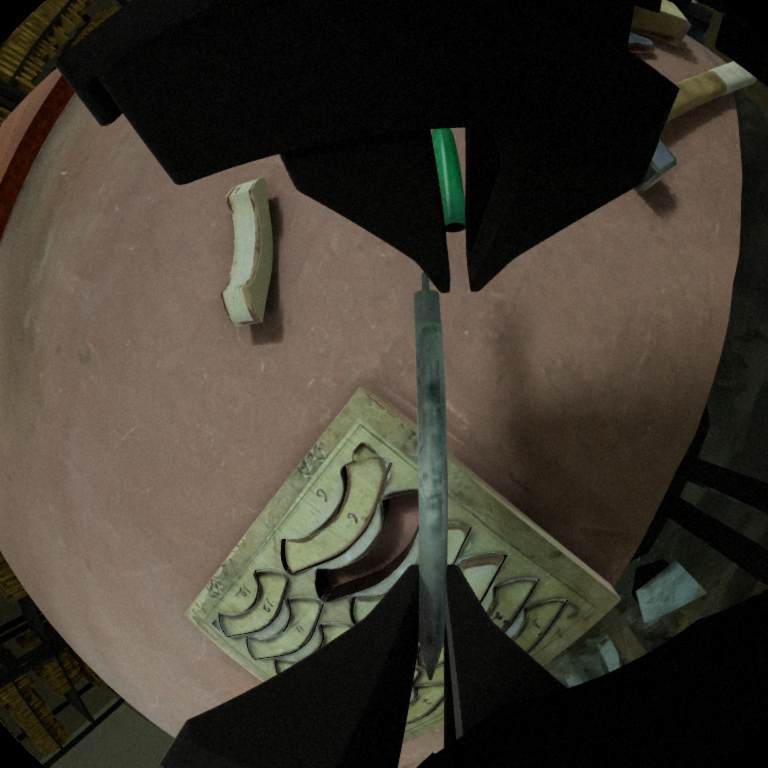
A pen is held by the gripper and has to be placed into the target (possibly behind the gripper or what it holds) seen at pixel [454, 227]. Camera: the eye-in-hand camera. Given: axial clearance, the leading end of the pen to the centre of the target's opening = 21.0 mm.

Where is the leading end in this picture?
[424, 272]
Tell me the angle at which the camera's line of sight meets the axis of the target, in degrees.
66.4
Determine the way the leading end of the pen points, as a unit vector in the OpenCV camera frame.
[-0.02, -0.99, 0.16]
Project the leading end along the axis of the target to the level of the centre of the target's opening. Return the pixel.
[419, 207]
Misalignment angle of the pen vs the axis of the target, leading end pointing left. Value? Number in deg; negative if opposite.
0.4
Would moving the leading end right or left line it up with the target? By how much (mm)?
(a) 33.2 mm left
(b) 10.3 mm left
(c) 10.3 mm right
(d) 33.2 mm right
c
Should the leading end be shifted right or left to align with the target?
Right
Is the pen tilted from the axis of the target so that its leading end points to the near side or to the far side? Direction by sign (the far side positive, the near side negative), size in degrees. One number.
10.6
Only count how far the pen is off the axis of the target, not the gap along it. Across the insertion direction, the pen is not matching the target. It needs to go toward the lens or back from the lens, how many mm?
Back from the lens, 17.6 mm.
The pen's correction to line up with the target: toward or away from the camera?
Away
